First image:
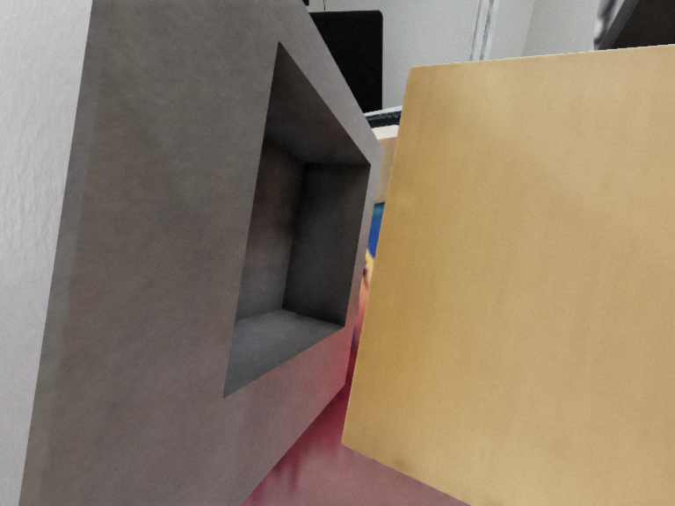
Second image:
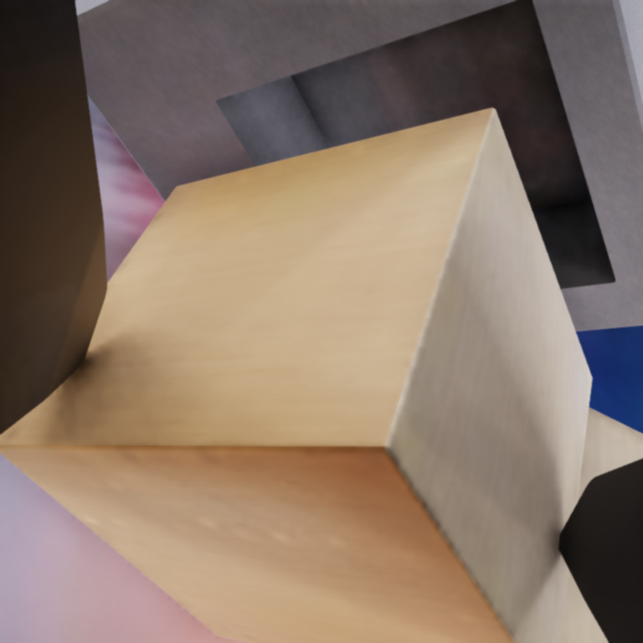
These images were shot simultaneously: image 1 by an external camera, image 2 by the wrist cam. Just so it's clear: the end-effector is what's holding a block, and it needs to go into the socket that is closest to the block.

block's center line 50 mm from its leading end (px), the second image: (291, 530)
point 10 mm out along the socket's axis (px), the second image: (405, 225)
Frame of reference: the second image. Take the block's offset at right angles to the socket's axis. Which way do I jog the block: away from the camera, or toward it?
toward
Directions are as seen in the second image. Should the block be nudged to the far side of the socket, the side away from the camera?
No
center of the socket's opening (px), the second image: (417, 192)
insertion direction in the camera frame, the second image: [0.30, -0.72, 0.62]
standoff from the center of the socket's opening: 21 mm
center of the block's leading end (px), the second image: (385, 282)
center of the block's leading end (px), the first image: (402, 261)
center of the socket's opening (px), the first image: (324, 238)
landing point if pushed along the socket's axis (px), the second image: (411, 209)
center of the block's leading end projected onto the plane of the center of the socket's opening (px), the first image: (328, 249)
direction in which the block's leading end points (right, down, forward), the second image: [0.32, -0.72, 0.61]
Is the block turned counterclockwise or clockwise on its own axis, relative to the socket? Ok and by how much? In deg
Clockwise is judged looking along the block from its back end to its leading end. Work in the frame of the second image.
0 degrees
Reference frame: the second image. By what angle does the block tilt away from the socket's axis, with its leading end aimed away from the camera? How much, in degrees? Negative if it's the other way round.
-1
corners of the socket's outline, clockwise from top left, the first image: (278, 39), (371, 164), (344, 326), (222, 399)
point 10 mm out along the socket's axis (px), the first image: (359, 243)
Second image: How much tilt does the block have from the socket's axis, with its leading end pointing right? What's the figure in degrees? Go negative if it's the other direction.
1
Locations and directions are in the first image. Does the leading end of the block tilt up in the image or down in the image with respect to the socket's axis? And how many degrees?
up, 1 degree
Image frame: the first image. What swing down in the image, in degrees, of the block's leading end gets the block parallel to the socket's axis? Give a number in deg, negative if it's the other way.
1
